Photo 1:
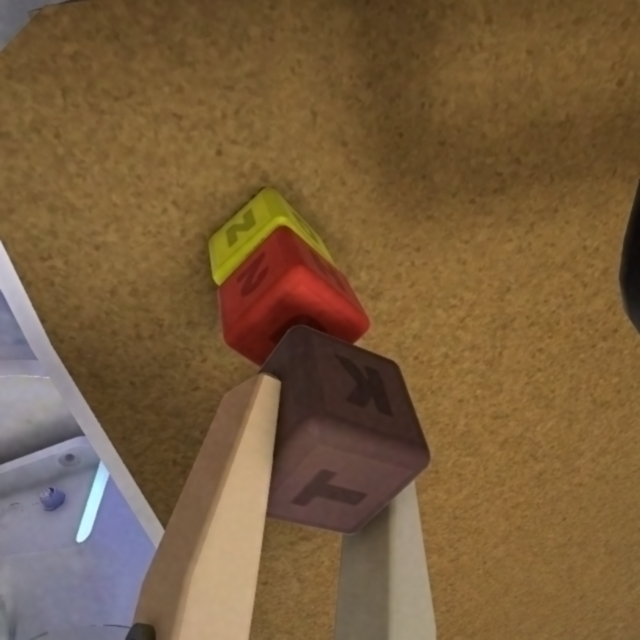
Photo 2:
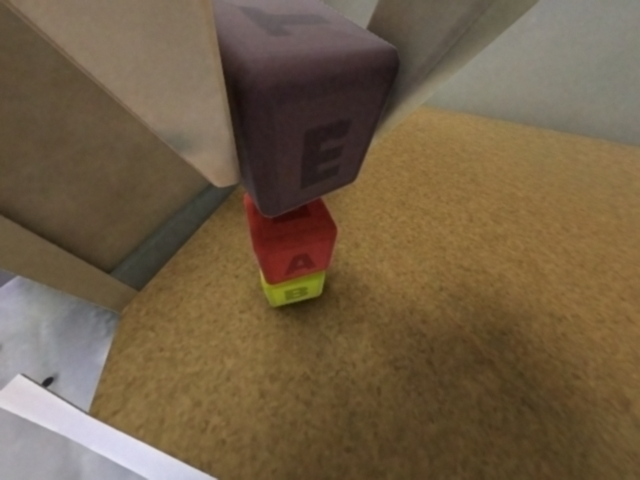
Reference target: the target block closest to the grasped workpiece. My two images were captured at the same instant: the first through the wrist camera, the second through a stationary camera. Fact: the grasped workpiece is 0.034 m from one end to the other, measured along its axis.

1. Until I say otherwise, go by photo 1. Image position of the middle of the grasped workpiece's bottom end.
(315, 381)

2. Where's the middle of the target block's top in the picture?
(300, 336)

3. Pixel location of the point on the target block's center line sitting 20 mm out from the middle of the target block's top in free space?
(315, 377)

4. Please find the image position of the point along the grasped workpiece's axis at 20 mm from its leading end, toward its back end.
(326, 439)

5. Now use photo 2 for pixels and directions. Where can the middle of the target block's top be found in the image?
(288, 208)

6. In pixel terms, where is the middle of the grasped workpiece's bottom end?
(289, 168)

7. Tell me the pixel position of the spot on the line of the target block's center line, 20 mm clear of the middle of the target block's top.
(284, 165)

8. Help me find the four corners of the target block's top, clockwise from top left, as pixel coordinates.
(243, 190), (312, 179), (338, 228), (255, 248)

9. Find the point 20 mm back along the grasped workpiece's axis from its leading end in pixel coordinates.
(288, 103)

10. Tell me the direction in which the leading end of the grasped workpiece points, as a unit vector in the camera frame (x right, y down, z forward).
[-0.13, 0.48, 0.86]

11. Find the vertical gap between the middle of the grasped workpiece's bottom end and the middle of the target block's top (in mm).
20

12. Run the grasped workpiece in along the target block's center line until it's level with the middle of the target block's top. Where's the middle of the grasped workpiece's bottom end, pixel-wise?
(291, 209)

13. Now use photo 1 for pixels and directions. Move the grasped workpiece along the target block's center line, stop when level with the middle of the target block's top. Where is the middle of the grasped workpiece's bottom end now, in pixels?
(301, 340)

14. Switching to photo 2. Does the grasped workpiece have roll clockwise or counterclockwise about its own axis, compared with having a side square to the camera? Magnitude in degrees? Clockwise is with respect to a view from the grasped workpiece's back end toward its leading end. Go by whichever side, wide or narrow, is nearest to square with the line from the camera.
30° counterclockwise

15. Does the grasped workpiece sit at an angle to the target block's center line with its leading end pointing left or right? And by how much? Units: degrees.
3° left

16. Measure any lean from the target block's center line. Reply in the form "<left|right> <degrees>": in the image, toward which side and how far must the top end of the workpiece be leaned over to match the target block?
left 3

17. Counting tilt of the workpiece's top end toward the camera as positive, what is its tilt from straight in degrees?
7°

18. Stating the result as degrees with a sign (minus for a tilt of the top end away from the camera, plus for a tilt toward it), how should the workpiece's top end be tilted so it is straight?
-7°

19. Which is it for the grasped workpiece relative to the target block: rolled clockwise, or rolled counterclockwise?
Counterclockwise

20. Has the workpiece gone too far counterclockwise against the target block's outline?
Yes

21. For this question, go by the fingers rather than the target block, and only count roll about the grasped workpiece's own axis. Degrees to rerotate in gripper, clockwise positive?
+6°

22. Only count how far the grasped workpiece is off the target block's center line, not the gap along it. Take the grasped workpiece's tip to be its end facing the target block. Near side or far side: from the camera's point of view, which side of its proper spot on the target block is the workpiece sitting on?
Near side

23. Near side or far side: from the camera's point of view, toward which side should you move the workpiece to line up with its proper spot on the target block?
Far side

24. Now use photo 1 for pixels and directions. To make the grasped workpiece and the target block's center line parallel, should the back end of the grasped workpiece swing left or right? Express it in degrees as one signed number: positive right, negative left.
6

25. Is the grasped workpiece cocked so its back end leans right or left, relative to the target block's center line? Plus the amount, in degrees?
6° left
